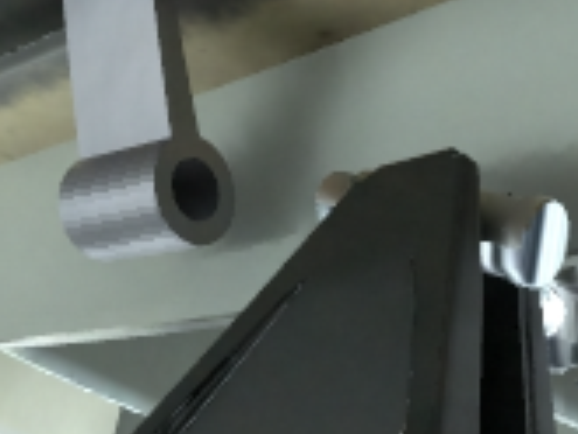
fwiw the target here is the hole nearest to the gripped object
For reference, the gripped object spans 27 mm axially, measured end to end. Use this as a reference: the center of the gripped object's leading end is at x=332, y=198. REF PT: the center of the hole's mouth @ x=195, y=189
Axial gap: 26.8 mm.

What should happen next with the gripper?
Tilt the gripped object's tail end 18° up in the image and 7° away from the camera, pivoting on its leading end. Shift the gripped object 4 mm up in the image and 7 mm away from the camera. Then push it straight in.
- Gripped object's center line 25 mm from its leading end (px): x=529, y=240
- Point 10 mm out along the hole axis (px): x=252, y=177
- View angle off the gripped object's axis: 49°
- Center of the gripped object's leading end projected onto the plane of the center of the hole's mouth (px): x=164, y=229
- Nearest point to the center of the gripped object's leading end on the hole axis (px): x=360, y=153
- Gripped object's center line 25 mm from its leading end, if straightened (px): x=535, y=154
